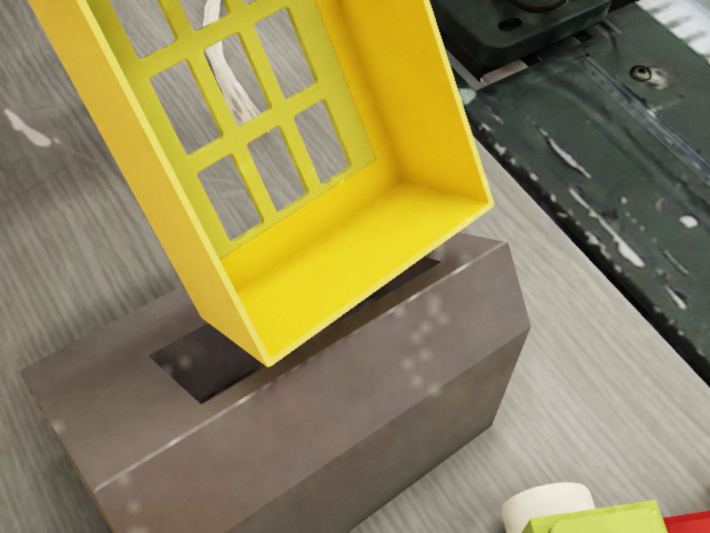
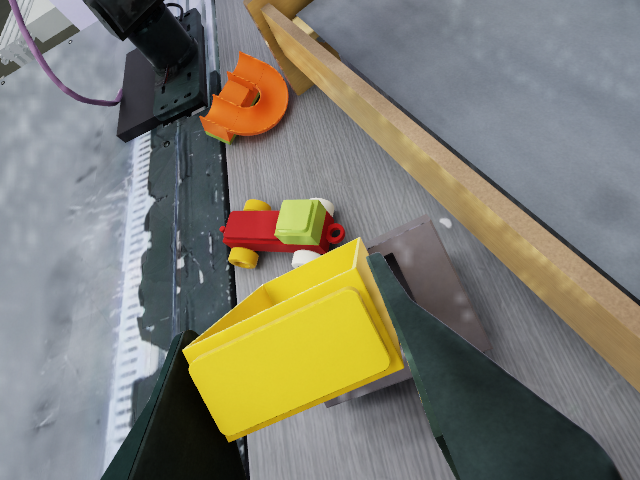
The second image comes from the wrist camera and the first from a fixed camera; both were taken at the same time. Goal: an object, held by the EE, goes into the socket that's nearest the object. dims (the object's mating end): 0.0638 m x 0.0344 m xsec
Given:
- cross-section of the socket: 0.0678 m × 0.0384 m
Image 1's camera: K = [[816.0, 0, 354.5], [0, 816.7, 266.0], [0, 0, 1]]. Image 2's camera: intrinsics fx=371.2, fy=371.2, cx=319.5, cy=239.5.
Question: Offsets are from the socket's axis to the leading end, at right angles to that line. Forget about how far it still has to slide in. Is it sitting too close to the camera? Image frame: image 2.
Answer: Yes

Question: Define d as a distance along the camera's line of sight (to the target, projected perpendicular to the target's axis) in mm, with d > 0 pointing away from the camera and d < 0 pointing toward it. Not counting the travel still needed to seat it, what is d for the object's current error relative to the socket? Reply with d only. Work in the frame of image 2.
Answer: -6.9

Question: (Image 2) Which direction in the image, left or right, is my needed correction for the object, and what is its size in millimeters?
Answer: Right, 20.1 mm

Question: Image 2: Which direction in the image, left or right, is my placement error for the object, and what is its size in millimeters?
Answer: Left, 20.1 mm

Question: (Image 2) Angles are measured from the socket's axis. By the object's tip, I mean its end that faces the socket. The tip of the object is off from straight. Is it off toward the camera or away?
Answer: away

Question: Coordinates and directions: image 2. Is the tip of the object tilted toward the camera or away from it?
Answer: away
